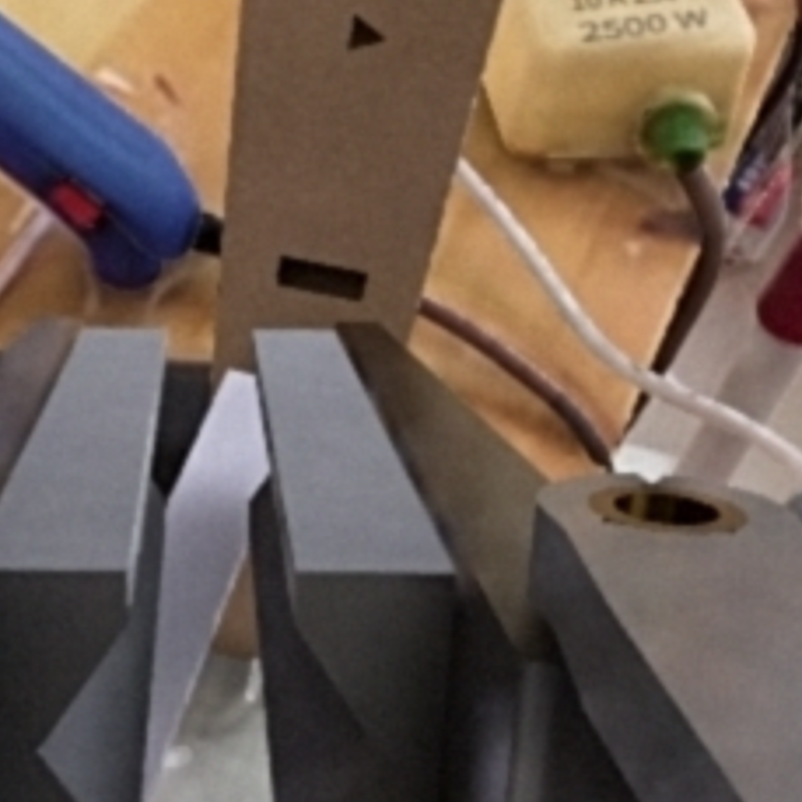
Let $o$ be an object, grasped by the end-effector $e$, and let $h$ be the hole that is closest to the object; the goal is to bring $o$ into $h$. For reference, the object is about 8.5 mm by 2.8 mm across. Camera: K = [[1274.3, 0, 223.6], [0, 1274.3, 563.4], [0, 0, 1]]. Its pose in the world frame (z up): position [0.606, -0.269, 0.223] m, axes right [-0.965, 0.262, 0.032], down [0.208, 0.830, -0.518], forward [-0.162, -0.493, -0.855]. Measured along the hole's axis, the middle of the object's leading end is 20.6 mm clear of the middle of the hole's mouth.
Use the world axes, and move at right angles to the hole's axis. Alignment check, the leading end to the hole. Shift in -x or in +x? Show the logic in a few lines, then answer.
Move right ≈ 2.7 mm, along [-0.88, 0.47, -0.09]
Move away from the camera ≈ 4.0 mm, along [0.08, -0.04, -1.00]
x: 2.7 × -0.88 + 4.0 × 0.08 = -2.1 mm
Answer: -x
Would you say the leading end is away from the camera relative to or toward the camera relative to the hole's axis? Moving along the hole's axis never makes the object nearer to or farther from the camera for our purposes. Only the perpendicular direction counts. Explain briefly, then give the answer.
Leading end at [266, 387], hole at [319, 278]
Gap along the axis ≈ 20.6 mm
Pushed straight in, it lands at [303, 248]
Its miss has a component of 25.1 px toward the camera
Scale that way ≈ 6.32 px/mm
Offset = 25.1 / 6.32 = 4.0 mm
Answer: Toward
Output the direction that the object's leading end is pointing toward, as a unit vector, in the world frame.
[-0.55, -0.83, -0.08]
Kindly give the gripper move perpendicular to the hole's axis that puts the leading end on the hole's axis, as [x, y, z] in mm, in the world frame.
[-2.1, 1.1, -4.2]
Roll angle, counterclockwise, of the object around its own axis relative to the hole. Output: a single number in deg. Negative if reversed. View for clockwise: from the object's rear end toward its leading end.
2
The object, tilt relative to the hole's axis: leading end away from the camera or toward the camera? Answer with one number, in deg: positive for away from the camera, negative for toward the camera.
4
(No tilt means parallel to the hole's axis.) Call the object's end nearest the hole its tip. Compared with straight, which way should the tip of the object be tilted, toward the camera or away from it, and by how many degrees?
Toward the camera, 4°
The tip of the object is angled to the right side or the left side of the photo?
It is angled to the right side.
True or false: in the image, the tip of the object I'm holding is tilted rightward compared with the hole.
True
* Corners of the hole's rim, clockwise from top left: [277, 254], [368, 273], [361, 302], [273, 284]
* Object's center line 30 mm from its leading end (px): [171, 613]
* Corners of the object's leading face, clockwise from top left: [228, 367], [306, 388], [303, 407], [226, 386]
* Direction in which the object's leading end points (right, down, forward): [0.31, -0.77, 0.57]
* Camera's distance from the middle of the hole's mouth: 15.1 cm
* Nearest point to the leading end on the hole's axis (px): [285, 416]
